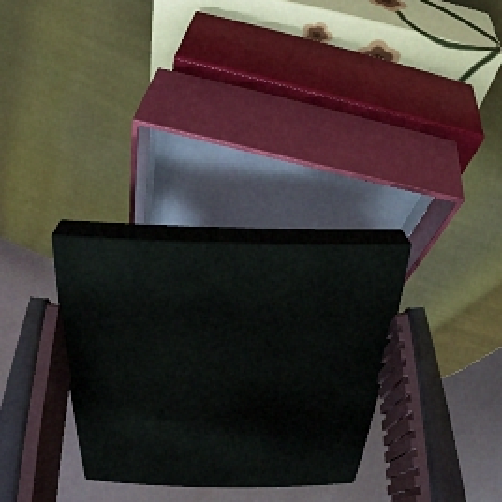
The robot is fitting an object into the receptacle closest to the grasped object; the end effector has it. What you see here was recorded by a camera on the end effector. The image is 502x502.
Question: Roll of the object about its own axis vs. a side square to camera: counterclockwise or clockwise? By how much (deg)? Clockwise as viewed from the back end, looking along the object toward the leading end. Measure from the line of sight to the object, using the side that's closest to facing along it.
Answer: clockwise, 3.8 deg
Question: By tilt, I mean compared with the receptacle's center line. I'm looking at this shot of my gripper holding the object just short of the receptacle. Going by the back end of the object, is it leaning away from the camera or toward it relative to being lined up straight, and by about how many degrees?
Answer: Toward the camera, 27.8°
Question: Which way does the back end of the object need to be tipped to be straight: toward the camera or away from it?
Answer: The back end needs to be tipped away from the camera.
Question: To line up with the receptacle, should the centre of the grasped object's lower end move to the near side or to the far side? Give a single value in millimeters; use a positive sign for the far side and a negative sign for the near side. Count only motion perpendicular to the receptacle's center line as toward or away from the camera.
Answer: 0
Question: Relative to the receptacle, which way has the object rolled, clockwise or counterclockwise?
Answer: counterclockwise
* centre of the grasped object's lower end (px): (225,368)
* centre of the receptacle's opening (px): (266,261)
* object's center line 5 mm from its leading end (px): (226,381)
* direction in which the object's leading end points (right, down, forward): [-0.02, -0.27, 0.96]
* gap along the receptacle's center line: 35 mm
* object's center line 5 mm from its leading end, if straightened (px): (222,386)
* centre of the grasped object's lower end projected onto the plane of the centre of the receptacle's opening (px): (249,258)
